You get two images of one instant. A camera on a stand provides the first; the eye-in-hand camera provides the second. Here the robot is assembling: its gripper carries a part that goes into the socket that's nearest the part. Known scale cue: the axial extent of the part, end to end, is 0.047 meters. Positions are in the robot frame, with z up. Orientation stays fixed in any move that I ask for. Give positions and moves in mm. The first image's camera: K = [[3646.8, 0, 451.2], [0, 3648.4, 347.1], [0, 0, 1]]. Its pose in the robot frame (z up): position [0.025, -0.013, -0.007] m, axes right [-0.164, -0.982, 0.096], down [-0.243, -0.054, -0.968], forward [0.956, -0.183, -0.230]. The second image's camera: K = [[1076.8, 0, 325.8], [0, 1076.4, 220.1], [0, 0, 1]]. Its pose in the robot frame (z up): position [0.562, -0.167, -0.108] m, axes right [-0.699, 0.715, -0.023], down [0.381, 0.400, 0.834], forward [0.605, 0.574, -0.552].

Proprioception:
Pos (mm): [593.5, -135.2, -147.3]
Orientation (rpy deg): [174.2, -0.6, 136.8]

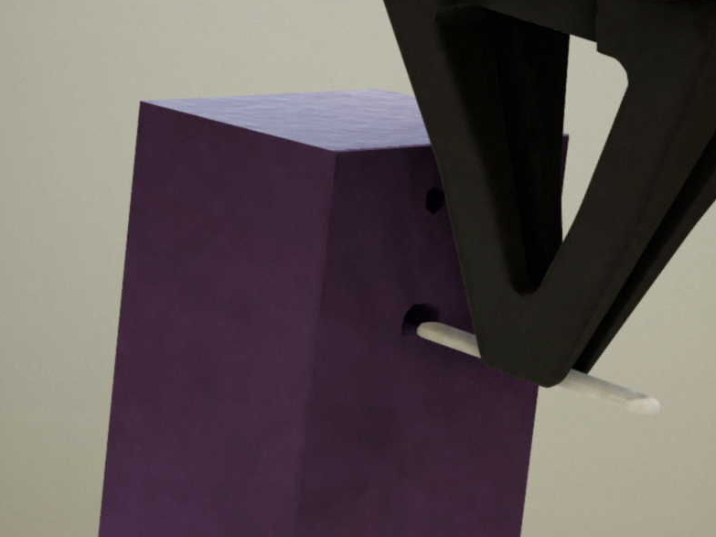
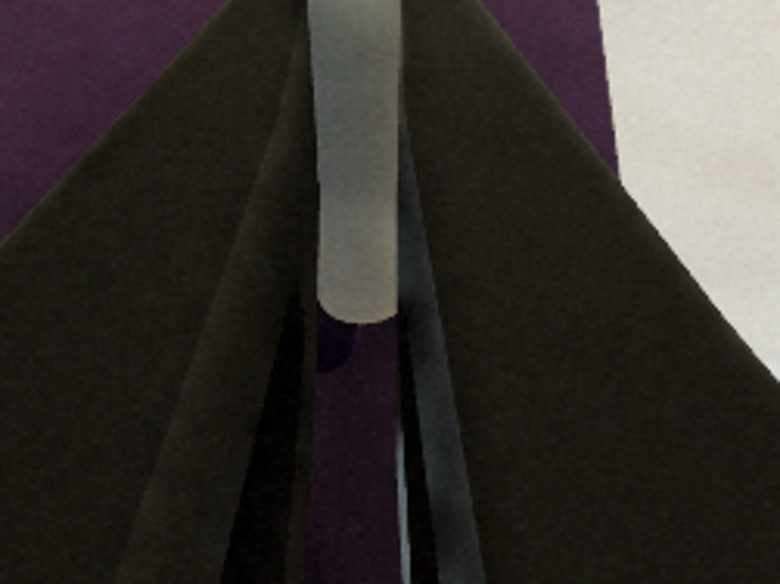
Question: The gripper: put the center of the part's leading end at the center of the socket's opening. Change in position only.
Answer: [5.7, -1.1, -0.2]
